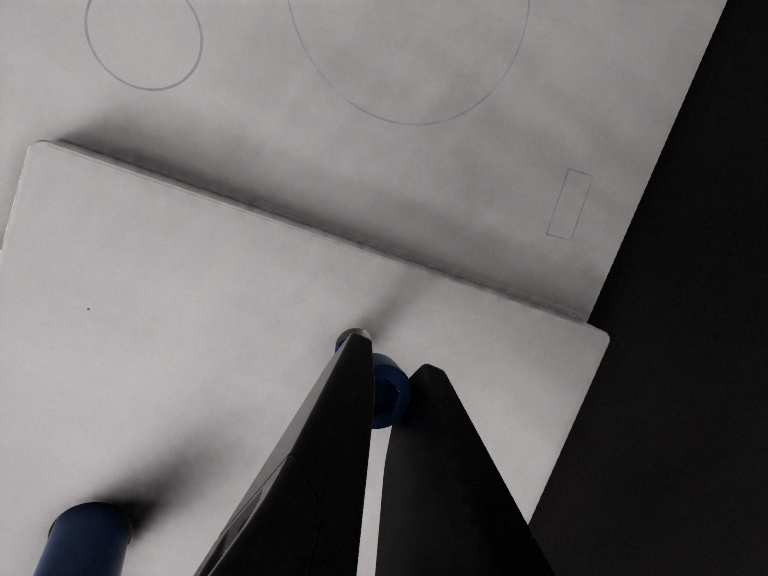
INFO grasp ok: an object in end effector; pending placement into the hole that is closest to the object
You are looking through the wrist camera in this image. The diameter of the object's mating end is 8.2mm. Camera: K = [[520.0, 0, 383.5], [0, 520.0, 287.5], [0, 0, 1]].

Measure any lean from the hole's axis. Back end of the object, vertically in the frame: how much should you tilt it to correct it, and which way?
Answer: 5°, down
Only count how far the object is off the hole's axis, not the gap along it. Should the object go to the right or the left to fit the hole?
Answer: It should go to the right.
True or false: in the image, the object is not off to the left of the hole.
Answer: False
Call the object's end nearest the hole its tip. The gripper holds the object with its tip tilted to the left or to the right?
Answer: The tip is tilted to the right.
